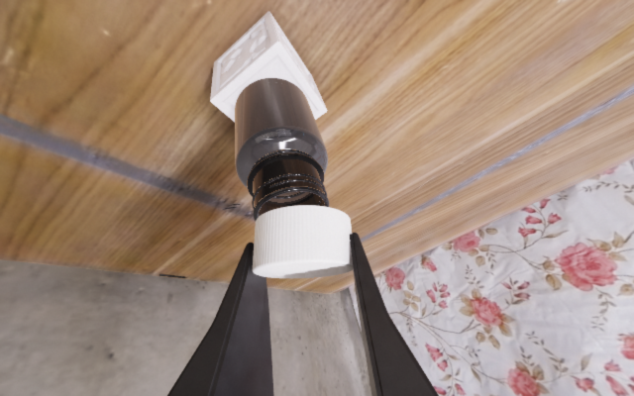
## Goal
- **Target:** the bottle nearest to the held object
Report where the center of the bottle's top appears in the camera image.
[292, 214]

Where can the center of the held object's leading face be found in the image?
[303, 224]

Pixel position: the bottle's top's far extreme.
[297, 232]

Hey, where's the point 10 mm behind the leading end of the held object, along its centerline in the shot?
[304, 248]

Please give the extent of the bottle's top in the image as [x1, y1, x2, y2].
[253, 189, 329, 233]

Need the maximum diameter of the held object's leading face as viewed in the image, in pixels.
95

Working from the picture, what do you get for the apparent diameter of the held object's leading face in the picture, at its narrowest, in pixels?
32

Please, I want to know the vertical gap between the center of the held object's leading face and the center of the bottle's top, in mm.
8.5

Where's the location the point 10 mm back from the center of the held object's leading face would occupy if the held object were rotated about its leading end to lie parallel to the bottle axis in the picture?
[308, 246]

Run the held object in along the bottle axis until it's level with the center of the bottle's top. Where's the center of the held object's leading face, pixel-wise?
[299, 207]

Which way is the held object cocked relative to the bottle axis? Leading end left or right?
Right

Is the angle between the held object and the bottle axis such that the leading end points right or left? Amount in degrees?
10 degrees right

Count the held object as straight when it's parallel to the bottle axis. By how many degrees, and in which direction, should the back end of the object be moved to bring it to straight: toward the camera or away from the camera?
11°, toward the camera

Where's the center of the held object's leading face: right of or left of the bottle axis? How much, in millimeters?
3.5 mm right

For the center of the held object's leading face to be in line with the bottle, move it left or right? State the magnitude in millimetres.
3.5 mm left

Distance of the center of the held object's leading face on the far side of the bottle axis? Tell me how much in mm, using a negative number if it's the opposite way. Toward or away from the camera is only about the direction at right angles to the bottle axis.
-4.2

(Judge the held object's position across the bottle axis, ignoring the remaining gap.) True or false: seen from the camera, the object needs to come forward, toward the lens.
False
